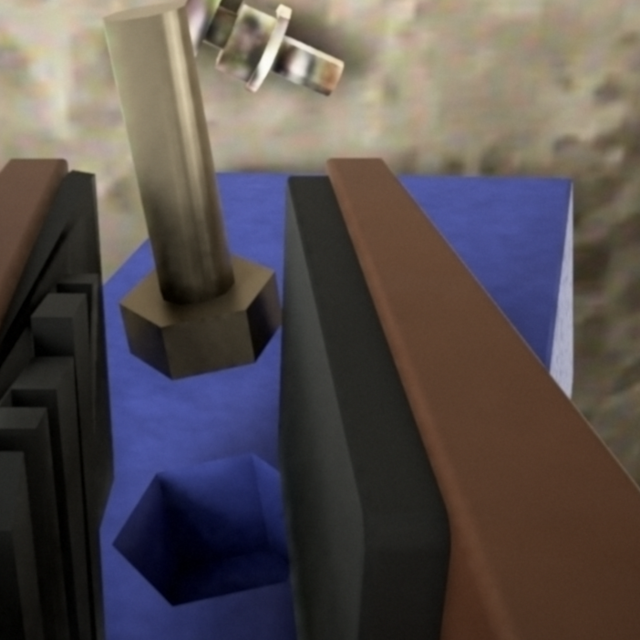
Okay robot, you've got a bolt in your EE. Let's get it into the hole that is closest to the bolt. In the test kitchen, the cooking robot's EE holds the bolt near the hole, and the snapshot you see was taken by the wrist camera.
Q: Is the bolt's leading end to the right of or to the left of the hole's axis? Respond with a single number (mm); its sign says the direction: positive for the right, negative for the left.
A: 2.5

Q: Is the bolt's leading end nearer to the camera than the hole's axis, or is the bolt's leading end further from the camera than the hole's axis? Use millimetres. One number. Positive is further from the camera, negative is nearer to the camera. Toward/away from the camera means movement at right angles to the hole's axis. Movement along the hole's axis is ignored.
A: -0.9

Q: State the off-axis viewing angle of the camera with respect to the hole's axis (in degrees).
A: 46°

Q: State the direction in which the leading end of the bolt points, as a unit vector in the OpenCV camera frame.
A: [0.16, 0.93, 0.33]

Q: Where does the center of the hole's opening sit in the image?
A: (215, 522)

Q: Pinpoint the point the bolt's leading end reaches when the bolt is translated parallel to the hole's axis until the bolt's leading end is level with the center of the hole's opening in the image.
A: (244, 522)

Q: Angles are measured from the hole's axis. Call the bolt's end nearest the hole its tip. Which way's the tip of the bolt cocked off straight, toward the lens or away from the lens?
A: Toward

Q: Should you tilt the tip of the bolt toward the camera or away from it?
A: away

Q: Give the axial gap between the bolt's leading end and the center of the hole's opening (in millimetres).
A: 19.7 mm
